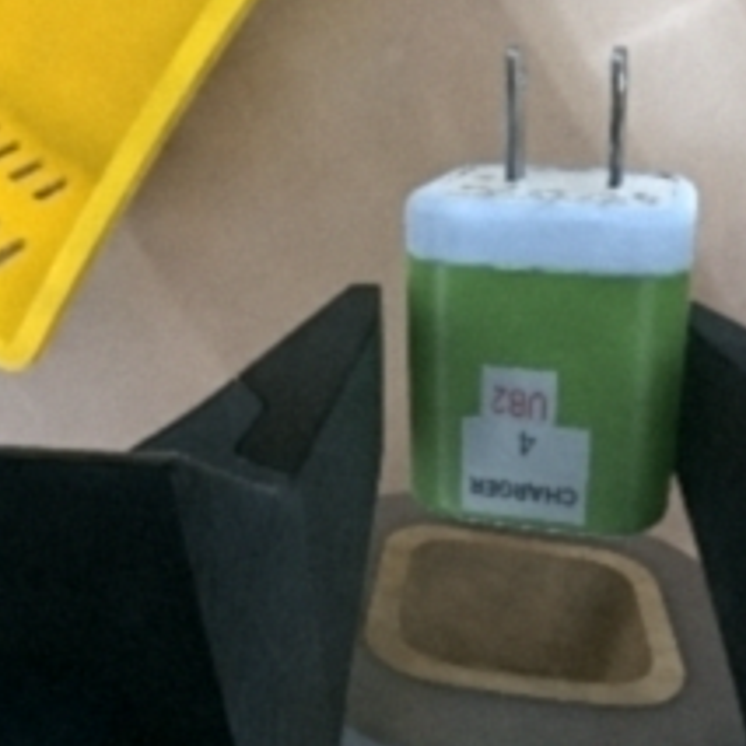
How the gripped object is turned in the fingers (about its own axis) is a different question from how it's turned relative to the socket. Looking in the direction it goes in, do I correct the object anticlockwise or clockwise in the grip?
anticlockwise

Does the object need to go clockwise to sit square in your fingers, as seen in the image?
No

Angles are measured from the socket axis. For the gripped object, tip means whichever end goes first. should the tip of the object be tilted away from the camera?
no

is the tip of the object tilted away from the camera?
yes

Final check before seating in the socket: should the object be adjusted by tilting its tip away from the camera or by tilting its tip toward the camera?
It should be adjusted by tilting its tip 5° toward the camera.

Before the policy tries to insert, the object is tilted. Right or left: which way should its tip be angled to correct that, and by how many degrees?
Left, 8 degrees

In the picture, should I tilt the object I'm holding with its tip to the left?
Yes

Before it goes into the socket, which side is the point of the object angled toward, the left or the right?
It's angled toward the right.

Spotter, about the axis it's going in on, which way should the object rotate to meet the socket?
Counterclockwise

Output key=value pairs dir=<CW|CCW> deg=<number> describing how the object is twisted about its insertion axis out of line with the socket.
dir=CW deg=13

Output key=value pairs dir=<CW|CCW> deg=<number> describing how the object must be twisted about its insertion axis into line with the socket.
dir=CCW deg=13
